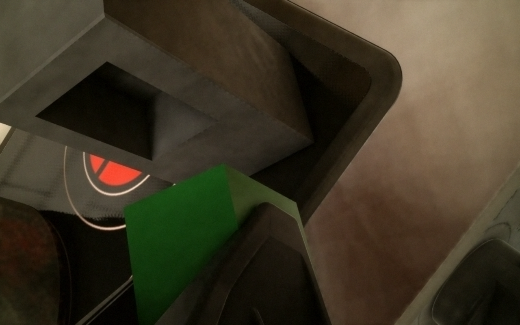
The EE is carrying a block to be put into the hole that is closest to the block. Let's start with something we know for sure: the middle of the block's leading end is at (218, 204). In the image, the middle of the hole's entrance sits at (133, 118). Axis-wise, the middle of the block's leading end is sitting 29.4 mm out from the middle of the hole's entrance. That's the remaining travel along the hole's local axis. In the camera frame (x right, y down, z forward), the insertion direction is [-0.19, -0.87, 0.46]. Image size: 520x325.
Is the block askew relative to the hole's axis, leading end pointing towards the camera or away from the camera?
towards
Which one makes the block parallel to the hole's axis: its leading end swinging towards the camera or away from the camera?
away
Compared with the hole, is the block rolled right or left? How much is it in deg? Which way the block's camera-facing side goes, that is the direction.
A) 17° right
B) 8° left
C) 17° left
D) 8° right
D
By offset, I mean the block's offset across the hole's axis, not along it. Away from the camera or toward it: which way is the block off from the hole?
toward
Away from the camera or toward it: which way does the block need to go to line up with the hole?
away
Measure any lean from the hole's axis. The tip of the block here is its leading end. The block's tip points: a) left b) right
a
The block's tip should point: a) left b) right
b
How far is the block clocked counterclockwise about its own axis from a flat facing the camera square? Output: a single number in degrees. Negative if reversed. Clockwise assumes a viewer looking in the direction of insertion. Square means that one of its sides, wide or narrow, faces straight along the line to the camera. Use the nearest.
27
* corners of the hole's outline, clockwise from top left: (34, 116), (106, 61), (219, 120), (152, 160)
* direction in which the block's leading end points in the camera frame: [-0.23, -0.89, 0.40]
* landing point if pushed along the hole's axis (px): (201, 106)
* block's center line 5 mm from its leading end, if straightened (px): (221, 223)
